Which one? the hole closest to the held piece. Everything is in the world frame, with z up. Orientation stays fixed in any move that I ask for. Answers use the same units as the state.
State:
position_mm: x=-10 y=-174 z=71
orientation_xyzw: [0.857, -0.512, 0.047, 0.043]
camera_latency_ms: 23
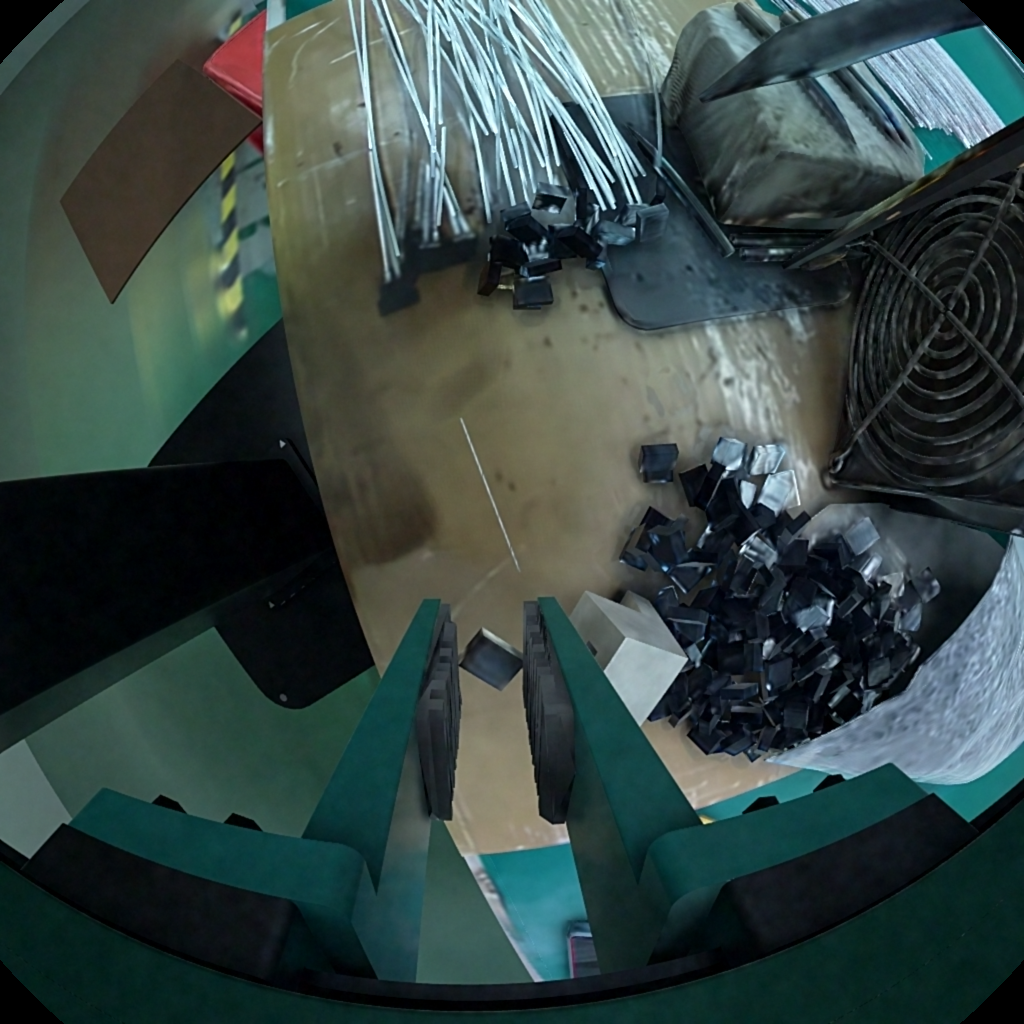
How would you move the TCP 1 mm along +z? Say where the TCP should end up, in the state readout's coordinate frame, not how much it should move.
x=-10 y=-174 z=72
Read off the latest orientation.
[0.857, -0.512, 0.047, 0.043]
